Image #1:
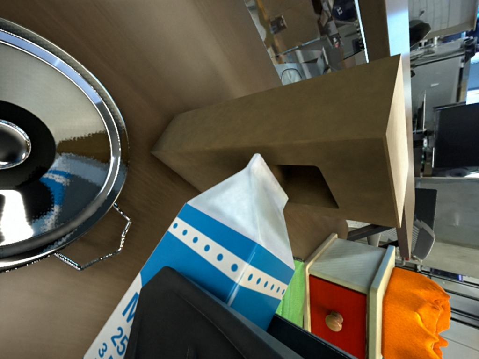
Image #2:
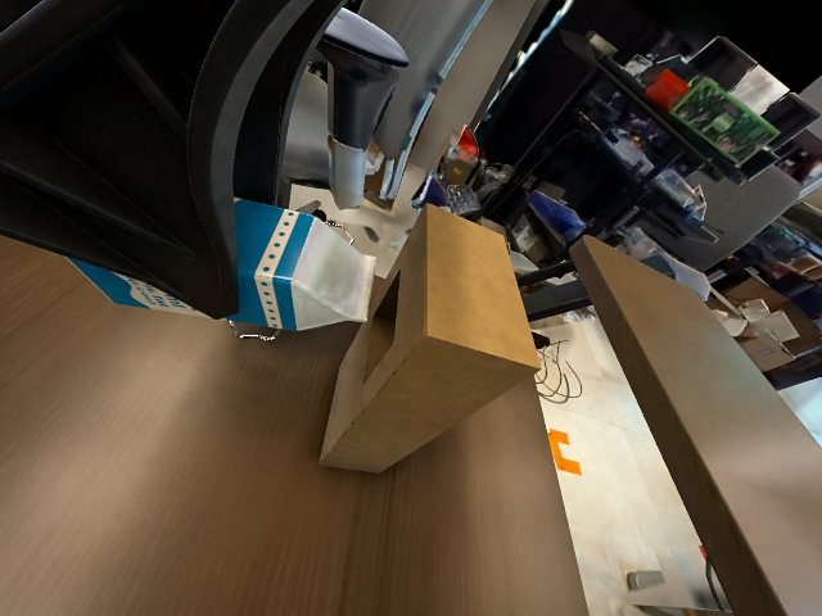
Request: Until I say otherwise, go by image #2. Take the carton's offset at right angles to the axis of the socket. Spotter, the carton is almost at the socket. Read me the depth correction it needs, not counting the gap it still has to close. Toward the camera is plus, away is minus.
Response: +11.9 mm

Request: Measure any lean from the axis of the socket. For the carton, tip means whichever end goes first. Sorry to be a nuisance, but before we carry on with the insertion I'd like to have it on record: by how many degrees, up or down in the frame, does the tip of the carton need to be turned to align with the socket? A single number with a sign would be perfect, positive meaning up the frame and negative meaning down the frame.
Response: -7°

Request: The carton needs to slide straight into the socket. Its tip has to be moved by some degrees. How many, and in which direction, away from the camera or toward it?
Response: 6 degrees, away from the camera.

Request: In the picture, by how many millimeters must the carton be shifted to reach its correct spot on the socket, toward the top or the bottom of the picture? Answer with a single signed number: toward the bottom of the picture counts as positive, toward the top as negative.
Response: +15.8 mm
